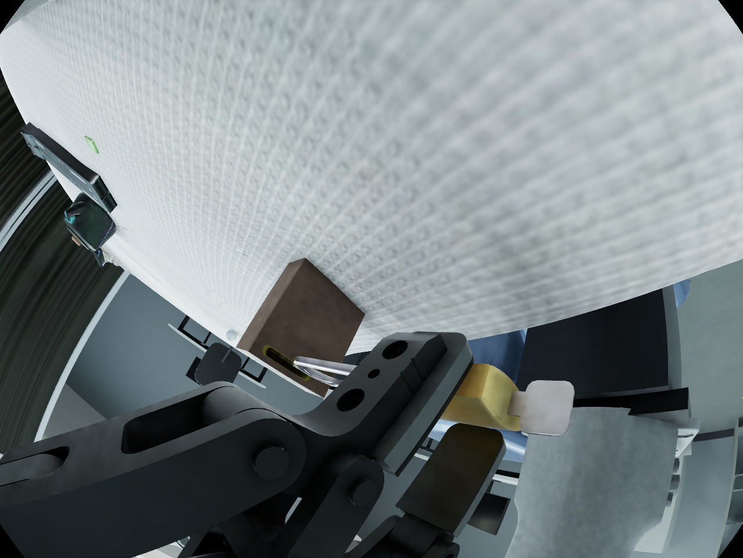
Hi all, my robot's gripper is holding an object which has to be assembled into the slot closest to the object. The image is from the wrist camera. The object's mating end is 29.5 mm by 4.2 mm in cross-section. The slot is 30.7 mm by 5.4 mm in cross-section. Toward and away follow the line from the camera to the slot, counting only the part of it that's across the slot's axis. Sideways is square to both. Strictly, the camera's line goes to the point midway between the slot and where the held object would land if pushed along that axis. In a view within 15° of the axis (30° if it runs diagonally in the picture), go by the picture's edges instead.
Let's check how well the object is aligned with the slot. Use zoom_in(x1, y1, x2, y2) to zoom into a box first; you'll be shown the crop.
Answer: zoom_in(150, 180, 480, 510)
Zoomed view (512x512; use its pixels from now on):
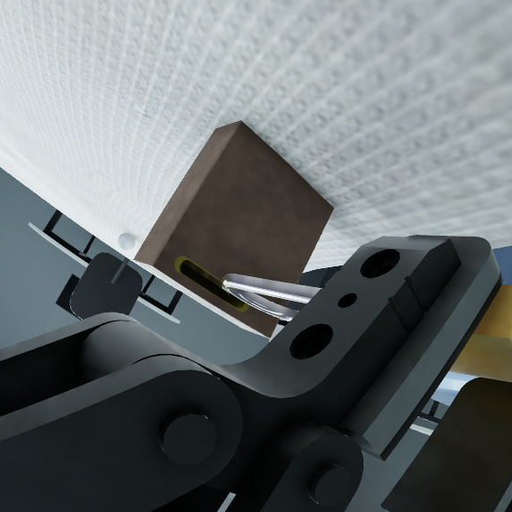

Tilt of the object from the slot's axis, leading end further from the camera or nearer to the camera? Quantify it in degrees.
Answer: nearer, 1°

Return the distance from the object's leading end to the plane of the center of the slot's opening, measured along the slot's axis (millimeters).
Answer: 20.5 mm

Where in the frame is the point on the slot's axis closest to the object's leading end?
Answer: (241, 293)

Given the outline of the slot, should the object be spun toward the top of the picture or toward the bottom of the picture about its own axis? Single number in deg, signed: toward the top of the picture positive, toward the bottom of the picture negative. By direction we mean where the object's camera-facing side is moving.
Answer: 2

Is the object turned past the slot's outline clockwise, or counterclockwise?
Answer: counterclockwise

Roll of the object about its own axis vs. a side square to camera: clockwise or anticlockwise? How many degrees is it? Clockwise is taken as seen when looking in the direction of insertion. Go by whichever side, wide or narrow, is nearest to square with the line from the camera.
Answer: clockwise, 15°

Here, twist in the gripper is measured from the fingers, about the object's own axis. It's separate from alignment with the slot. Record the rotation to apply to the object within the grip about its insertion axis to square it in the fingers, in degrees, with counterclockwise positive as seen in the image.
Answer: -21°

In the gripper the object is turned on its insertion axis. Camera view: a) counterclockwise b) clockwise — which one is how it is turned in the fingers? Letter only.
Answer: a

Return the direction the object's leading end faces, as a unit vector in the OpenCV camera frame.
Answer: [-0.69, 0.11, 0.71]

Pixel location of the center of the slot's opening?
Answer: (213, 285)

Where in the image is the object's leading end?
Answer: (240, 293)

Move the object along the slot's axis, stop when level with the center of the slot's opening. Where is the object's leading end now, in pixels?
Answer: (213, 286)
